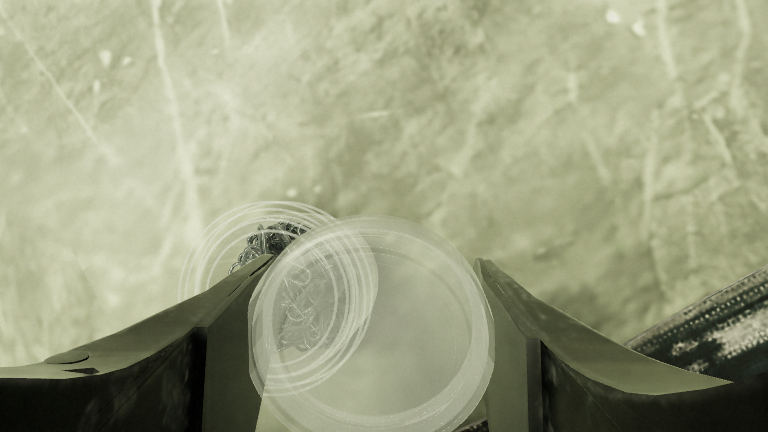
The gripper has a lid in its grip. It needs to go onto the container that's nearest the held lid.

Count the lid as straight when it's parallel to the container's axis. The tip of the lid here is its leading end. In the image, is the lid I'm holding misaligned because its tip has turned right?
No

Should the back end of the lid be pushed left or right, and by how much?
Left, 4°

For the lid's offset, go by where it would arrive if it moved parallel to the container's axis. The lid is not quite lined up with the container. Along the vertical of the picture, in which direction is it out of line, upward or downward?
Downward

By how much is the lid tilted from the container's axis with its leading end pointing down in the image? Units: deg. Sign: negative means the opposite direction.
-14

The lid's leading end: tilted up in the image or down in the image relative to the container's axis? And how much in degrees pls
14° up

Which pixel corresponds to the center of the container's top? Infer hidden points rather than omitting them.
(269, 298)

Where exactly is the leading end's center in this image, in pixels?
(371, 326)

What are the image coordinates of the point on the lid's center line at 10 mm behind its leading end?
(368, 344)

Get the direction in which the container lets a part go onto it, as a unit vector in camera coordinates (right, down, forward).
[0.12, 0.01, 0.99]

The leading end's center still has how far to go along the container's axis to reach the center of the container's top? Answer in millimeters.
20.7 mm

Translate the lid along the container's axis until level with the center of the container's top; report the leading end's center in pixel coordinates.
(381, 312)
